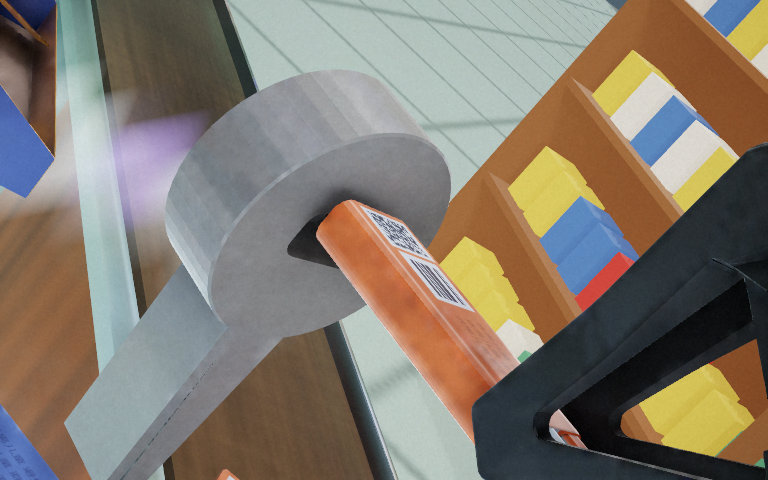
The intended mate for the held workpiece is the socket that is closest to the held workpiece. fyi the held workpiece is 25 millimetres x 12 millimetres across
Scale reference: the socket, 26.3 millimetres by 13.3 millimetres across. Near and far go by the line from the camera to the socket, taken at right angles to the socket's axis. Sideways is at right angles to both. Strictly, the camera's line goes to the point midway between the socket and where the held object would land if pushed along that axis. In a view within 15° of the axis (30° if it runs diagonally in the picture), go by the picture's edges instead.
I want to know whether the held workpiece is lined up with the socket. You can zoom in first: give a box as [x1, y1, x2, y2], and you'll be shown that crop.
[130, 50, 560, 480]
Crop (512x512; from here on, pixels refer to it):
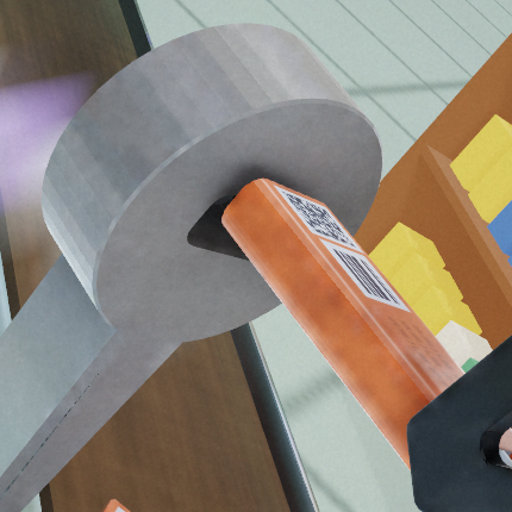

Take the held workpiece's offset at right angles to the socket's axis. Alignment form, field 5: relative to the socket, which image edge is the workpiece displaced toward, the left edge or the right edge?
Right edge

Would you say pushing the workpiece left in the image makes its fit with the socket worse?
No

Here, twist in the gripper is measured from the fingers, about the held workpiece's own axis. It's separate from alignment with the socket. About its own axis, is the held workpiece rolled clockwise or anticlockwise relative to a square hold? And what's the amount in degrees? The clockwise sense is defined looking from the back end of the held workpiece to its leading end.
2.0° clockwise

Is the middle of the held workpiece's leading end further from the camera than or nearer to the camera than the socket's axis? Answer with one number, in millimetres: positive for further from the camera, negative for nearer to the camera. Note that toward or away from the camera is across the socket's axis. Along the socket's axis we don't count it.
-7

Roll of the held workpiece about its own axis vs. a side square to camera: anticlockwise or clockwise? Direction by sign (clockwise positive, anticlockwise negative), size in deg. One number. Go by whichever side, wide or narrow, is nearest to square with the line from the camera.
-18.3

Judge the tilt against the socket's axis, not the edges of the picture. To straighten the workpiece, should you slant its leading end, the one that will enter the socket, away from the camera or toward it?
toward

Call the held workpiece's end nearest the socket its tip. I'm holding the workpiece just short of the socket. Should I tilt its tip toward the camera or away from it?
Toward the camera.

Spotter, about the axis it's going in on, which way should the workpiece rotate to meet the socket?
Counterclockwise

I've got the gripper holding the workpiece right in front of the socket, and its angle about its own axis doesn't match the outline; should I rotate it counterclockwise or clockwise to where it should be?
Rotate it 2.5° counterclockwise.

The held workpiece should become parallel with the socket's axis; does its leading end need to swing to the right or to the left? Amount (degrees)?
1.7° right

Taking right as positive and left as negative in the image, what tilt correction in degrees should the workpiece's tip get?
1.7°

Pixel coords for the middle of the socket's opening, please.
(244, 229)

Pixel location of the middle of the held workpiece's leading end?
(274, 212)

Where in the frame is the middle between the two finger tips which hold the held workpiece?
(455, 463)

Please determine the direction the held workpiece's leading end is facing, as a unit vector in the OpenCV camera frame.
[-0.52, -0.64, 0.57]

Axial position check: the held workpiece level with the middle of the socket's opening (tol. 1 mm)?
No

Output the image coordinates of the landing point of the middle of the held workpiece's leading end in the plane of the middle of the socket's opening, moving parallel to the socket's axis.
(260, 193)
